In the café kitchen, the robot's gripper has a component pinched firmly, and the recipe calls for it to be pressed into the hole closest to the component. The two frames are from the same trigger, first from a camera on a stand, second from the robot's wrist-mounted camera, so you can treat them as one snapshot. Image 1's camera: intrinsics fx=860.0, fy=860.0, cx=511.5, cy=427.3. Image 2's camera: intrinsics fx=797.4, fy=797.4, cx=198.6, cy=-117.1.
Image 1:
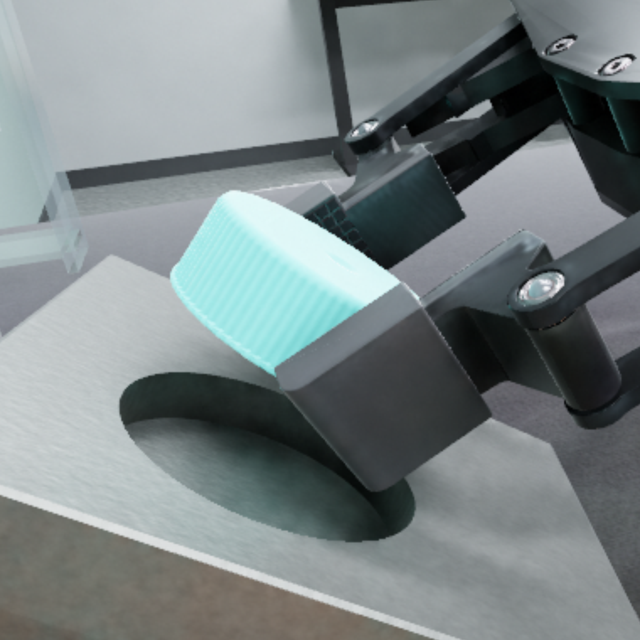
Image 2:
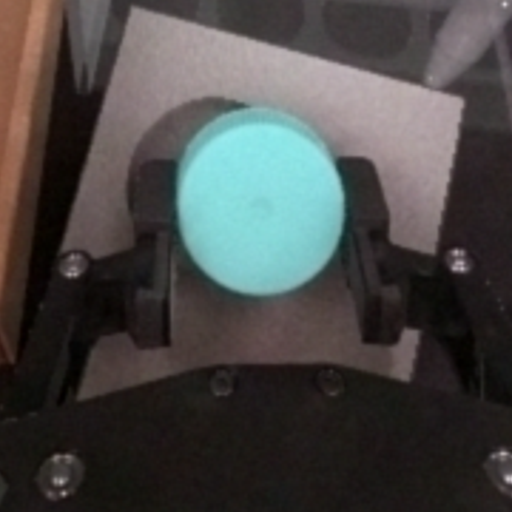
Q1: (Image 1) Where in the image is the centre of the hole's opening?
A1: (277, 449)
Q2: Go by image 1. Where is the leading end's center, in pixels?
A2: (293, 340)
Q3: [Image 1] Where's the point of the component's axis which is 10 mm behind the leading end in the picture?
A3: (331, 279)
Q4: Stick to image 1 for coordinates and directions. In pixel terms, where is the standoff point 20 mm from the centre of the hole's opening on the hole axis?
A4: (339, 317)
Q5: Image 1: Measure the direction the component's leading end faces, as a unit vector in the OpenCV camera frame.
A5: [-0.57, 0.79, 0.22]
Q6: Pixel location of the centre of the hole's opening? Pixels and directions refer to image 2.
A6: (213, 187)
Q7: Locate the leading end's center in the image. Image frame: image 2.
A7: (256, 190)
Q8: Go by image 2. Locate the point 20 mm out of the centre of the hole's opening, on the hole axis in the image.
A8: (216, 202)
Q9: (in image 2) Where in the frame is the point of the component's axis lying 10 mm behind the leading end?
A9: (260, 205)
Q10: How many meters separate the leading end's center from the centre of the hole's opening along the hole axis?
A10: 0.0122 m
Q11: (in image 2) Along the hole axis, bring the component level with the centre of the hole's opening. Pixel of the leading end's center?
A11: (252, 182)
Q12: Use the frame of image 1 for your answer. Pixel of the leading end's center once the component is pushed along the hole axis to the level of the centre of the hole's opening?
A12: (259, 416)
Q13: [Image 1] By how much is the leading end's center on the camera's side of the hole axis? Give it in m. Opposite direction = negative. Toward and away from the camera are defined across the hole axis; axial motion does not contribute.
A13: -0.0081
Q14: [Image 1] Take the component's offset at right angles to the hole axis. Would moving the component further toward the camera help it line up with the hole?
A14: Yes
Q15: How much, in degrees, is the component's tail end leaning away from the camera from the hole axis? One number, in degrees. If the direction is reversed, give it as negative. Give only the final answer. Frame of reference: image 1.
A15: 1
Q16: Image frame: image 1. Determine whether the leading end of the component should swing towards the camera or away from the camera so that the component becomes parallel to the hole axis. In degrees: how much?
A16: Away, 1°
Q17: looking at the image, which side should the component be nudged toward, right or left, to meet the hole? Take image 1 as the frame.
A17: right
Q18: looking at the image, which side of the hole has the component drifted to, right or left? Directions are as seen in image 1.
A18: left
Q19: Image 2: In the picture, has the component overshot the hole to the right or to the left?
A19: It has overshot to the right.
